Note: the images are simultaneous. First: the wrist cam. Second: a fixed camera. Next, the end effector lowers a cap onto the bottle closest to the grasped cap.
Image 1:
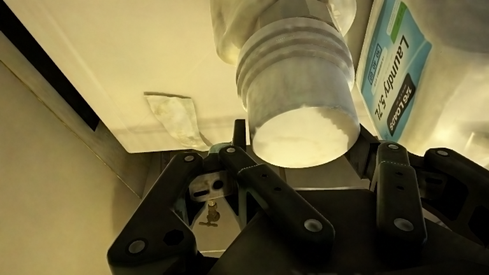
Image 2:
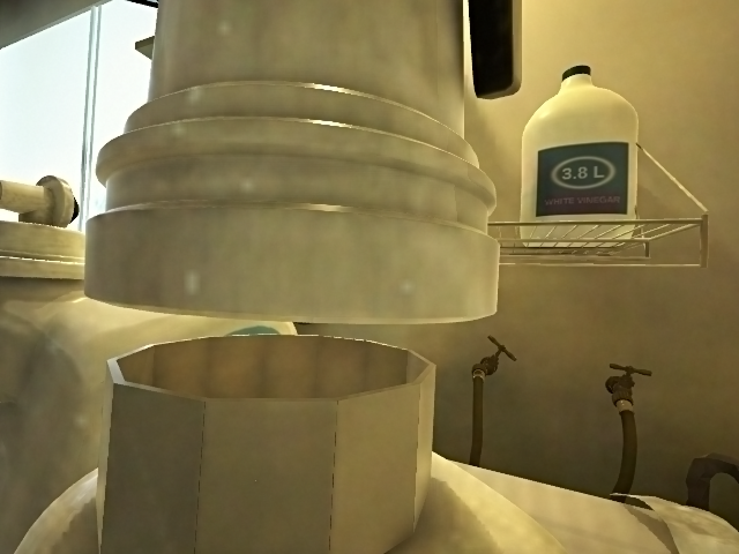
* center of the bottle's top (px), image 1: (297, 59)
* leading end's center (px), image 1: (290, 67)
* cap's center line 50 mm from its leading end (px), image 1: (300, 123)
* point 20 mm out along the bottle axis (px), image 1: (301, 78)
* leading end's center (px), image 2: (307, 304)
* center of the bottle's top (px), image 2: (288, 353)
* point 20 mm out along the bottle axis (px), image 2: (292, 264)
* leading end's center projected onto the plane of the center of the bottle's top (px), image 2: (304, 358)
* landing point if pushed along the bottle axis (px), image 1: (288, 57)

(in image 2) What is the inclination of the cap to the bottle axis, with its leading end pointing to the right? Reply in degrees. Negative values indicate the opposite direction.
0

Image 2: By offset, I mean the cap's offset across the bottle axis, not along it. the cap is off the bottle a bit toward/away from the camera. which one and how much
toward, 5.4 mm

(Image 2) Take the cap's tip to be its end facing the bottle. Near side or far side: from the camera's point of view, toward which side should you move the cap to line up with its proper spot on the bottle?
Far side

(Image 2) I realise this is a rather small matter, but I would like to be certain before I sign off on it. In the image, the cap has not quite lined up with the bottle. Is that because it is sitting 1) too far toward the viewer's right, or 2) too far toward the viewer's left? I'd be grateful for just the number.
1

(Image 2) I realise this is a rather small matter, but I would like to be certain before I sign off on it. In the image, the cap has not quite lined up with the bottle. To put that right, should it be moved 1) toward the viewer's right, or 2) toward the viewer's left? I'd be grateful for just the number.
2

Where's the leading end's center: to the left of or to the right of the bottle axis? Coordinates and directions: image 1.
left

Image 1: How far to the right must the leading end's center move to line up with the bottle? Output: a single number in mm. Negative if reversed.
5.4
